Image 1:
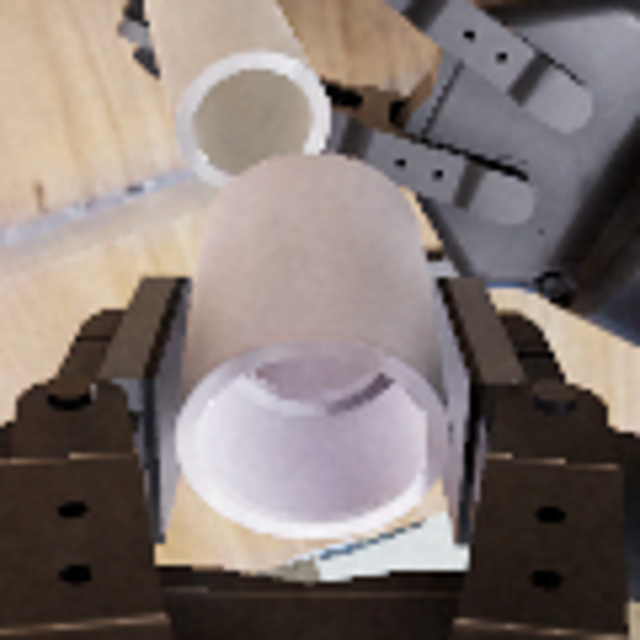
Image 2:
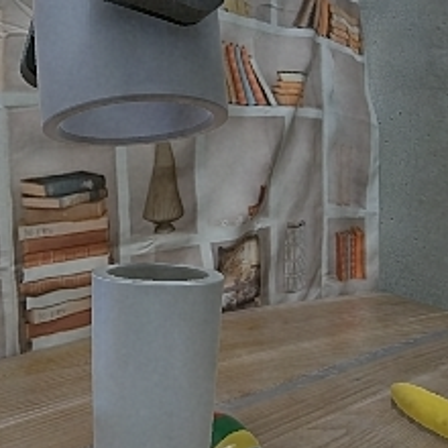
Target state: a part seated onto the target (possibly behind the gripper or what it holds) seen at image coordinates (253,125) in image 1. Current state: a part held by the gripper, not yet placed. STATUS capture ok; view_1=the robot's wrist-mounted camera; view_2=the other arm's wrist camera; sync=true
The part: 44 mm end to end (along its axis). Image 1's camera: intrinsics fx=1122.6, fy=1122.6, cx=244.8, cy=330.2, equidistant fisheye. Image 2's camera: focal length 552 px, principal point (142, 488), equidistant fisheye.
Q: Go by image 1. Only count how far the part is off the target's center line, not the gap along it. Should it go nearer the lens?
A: Yes
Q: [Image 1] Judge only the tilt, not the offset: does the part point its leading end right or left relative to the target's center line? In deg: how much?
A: 11° right
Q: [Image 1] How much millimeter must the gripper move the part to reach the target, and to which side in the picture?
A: 2 mm to the left
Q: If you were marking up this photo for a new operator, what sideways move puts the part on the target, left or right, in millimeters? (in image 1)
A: Left, 2 mm
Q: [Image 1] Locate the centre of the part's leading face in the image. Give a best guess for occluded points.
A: (310, 248)
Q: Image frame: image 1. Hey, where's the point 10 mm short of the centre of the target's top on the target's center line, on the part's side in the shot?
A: (263, 151)
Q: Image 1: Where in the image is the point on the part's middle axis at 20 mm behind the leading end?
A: (311, 328)
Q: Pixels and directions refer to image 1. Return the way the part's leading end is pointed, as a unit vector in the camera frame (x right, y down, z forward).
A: [0.04, -0.61, 0.79]
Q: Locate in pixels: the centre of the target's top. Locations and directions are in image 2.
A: (157, 271)
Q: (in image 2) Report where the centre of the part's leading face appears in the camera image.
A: (135, 125)
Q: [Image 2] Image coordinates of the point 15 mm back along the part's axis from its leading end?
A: (129, 54)
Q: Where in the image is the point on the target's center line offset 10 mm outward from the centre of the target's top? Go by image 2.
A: (158, 223)
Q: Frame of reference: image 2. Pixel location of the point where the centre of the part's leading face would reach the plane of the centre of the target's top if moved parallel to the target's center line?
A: (133, 276)
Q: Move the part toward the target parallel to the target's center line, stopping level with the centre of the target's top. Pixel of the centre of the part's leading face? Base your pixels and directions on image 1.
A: (276, 158)
